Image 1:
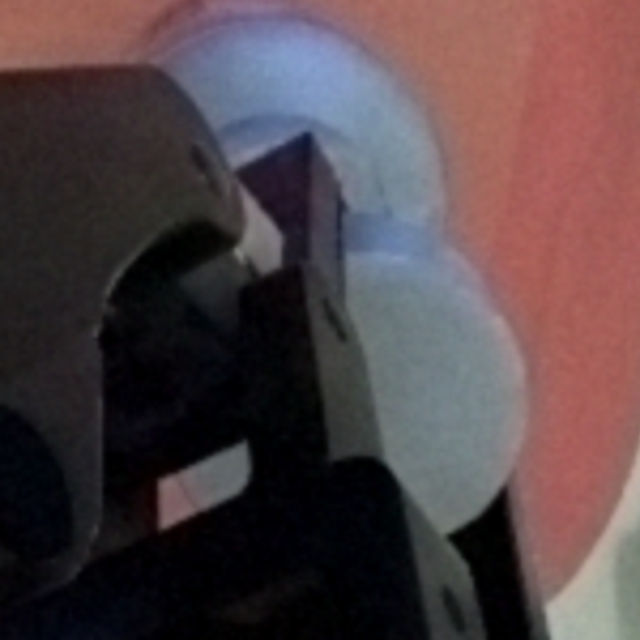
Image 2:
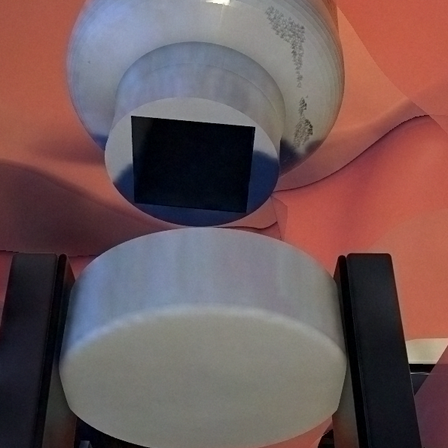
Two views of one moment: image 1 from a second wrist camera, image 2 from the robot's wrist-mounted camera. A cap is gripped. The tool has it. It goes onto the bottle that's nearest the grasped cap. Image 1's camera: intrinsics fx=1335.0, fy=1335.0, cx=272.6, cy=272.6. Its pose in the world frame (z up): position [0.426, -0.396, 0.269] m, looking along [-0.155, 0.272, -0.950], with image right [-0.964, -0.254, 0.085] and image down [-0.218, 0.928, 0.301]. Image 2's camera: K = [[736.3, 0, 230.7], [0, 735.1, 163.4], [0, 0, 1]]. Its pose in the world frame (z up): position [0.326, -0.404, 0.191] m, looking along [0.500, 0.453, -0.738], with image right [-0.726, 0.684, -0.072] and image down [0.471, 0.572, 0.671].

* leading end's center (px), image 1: [335, 371]
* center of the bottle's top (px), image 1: [285, 254]
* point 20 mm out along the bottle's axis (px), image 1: [300, 301]
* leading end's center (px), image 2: [205, 314]
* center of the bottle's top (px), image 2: [191, 167]
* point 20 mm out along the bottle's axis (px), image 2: [177, 253]
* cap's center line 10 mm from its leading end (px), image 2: [205, 377]
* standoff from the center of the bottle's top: 31 mm
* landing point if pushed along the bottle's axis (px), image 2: [223, 169]
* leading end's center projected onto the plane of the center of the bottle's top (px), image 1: [305, 287]
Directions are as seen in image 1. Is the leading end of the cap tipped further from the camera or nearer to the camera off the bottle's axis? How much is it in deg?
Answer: nearer, 5°
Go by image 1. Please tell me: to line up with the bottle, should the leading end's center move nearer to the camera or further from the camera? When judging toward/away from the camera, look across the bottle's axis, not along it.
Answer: nearer
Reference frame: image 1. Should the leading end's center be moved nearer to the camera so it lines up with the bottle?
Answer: yes
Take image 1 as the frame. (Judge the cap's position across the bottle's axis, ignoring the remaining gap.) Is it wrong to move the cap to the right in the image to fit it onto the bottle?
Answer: Yes
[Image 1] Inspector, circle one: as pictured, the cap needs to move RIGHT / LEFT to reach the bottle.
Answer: Left
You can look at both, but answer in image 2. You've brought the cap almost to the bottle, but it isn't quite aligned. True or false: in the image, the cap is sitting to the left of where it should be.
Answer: False
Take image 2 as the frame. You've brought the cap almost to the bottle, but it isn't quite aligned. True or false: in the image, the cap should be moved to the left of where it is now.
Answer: True
